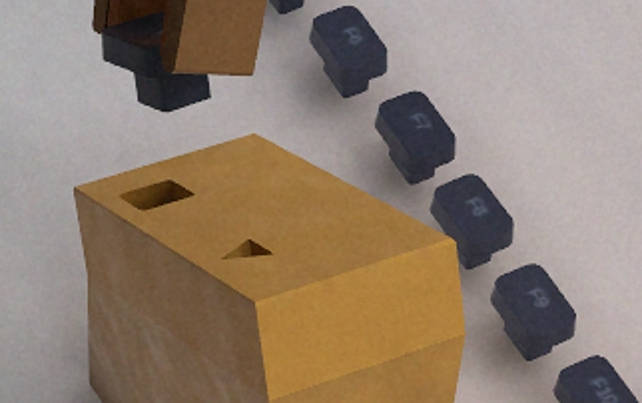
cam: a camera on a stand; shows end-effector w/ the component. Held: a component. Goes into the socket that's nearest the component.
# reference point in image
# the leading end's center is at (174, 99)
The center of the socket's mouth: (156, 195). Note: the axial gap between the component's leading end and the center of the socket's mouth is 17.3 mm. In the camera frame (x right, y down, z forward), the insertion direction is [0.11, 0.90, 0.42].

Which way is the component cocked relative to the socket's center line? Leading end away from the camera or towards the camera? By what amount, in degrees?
0°

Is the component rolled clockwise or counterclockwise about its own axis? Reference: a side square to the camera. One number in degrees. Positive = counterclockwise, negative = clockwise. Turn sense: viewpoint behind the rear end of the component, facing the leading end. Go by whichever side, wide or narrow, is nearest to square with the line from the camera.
30

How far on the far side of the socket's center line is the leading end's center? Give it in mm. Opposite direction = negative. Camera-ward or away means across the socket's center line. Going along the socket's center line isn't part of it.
-6.1

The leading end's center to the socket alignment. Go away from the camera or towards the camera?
away

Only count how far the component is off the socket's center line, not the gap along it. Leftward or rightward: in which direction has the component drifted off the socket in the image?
Rightward

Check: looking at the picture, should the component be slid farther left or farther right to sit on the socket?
Farther left

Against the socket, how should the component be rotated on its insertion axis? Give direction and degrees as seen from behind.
Clockwise 6°

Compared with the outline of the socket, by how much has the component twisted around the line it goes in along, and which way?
Anticlockwise, 6°.
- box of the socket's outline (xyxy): [116, 179, 196, 211]
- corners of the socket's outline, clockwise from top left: (116, 195), (170, 179), (196, 194), (142, 211)
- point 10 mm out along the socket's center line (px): (147, 135)
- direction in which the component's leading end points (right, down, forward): [0.10, 0.90, 0.42]
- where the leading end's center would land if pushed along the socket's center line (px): (190, 204)
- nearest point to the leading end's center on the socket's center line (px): (140, 91)
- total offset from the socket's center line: 7.9 mm
